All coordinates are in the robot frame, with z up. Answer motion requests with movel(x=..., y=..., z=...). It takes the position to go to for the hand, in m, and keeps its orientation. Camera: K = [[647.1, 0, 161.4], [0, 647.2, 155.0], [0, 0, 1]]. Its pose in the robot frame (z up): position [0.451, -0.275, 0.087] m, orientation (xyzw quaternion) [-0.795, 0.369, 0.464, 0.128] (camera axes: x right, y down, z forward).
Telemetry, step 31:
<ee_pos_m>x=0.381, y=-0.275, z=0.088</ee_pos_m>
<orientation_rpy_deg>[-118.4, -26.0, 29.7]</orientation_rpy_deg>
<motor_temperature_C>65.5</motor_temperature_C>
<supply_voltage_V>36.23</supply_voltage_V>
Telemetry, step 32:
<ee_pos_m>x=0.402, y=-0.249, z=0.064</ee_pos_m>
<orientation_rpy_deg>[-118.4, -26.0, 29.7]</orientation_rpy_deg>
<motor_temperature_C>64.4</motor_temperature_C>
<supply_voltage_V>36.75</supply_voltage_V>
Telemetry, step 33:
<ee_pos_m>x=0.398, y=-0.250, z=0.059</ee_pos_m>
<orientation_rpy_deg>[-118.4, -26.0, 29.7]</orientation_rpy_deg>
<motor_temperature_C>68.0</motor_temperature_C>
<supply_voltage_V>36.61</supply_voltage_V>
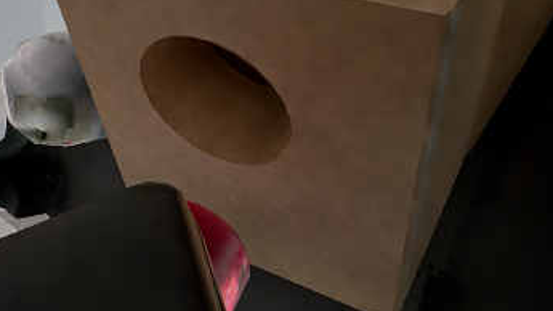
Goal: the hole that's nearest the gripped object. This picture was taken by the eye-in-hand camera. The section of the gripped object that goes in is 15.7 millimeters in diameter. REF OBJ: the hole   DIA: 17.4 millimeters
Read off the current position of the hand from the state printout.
x=0.398, y=-0.250, z=0.059
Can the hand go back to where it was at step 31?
movel(x=0.381, y=-0.275, z=0.088)
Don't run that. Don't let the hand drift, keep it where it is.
movel(x=0.398, y=-0.250, z=0.059)
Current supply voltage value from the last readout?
36.61 V
